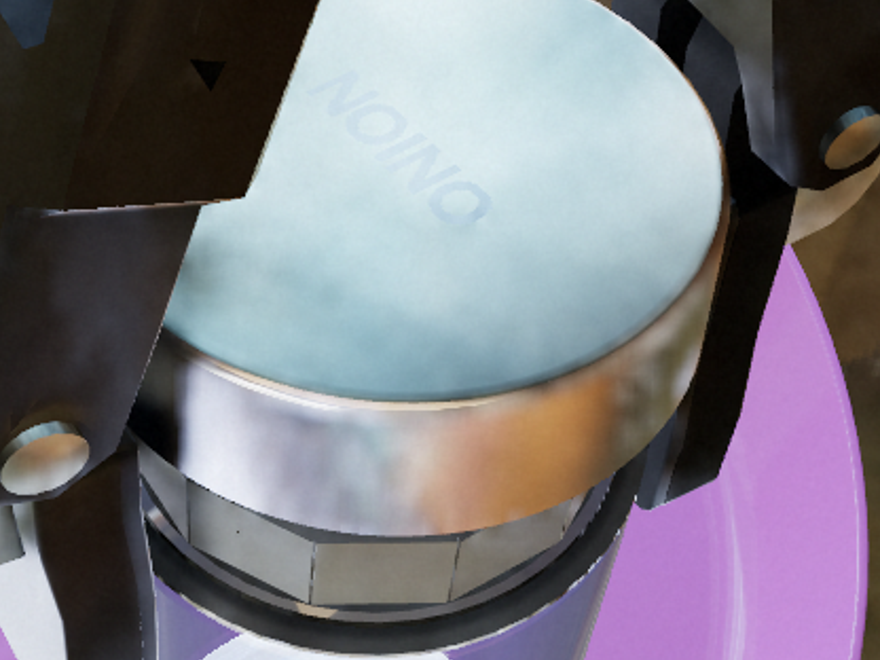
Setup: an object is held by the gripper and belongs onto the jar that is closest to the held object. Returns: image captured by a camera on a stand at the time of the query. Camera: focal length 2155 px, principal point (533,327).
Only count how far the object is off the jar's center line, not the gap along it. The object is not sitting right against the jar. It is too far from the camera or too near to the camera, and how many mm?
Too near to the camera, by 1 mm.
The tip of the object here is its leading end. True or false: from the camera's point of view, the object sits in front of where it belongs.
True
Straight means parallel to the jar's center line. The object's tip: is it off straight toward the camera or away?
Toward, by 7°.
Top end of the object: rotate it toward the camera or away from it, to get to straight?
Toward
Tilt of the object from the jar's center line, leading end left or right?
Right
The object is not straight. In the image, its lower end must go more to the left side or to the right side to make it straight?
left
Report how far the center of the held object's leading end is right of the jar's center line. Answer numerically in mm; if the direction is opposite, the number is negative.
1
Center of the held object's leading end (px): (394,284)
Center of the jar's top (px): (378,320)
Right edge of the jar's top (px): (634,349)
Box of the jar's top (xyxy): [117, 122, 631, 545]
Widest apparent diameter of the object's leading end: 630 px
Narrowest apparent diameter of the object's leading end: 461 px
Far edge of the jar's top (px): (401,123)
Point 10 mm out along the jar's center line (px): (387,236)
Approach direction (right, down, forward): [-0.12, 0.57, 0.81]
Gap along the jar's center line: 7 mm
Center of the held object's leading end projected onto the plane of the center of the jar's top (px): (387,337)
